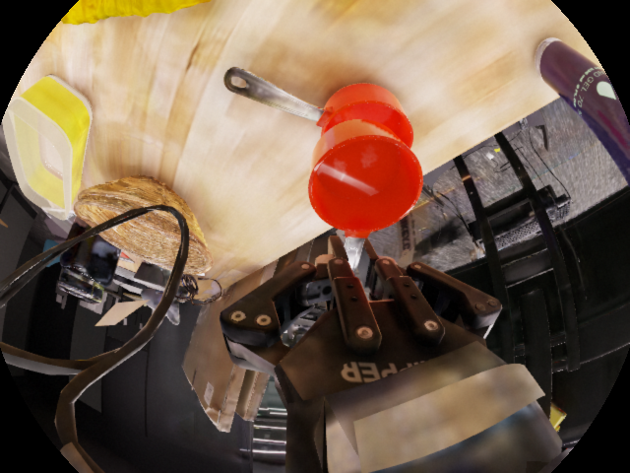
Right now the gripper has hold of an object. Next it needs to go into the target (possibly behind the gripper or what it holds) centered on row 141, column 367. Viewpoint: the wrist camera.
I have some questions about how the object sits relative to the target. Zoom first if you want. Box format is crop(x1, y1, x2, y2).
crop(230, 50, 440, 260)
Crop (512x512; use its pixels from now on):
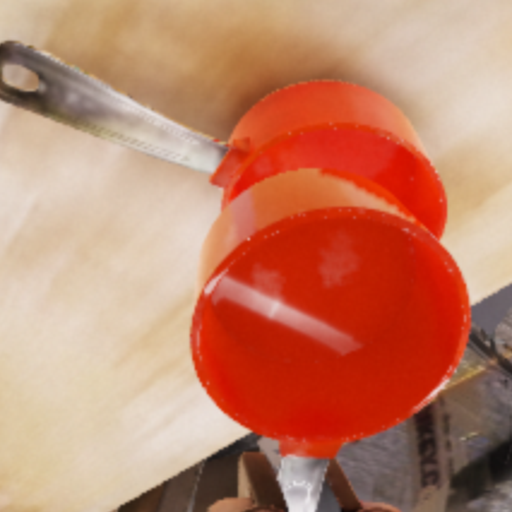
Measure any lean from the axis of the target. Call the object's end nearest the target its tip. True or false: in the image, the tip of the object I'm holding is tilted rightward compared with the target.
False
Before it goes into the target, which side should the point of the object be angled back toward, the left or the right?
It should be angled back toward the right.
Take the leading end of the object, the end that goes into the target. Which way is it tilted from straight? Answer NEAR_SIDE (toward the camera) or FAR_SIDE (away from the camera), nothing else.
FAR_SIDE
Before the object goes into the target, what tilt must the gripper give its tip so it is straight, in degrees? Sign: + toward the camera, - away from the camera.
+15°
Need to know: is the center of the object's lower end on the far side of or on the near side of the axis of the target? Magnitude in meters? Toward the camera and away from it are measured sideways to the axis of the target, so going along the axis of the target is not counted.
near side, 0.012 m
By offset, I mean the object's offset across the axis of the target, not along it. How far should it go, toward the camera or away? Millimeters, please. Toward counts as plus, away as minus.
-12 mm
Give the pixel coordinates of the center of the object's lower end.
(312,274)
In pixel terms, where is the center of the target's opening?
(335,223)
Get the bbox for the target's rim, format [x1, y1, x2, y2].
[227, 129, 440, 297]
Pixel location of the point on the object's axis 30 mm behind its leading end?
(335,337)
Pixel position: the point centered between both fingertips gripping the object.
(285,484)
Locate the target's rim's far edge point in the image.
(344,297)
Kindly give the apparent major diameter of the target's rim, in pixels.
215 px
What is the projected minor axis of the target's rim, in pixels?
167 px
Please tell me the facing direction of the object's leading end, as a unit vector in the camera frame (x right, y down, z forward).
[-0.02, -0.71, 0.70]
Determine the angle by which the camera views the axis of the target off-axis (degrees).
39°
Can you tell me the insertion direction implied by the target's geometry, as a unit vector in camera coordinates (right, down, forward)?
[0.04, -0.88, 0.47]
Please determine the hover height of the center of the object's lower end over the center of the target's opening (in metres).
0.035 m
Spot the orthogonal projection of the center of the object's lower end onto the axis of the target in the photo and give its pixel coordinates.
(348,300)
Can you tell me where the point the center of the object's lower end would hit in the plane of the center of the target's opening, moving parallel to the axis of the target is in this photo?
(302,197)
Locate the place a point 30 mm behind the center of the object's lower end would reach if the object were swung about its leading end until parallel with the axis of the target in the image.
(321,364)
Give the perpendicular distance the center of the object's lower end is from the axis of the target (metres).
0.014 m
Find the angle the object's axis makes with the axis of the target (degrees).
17°
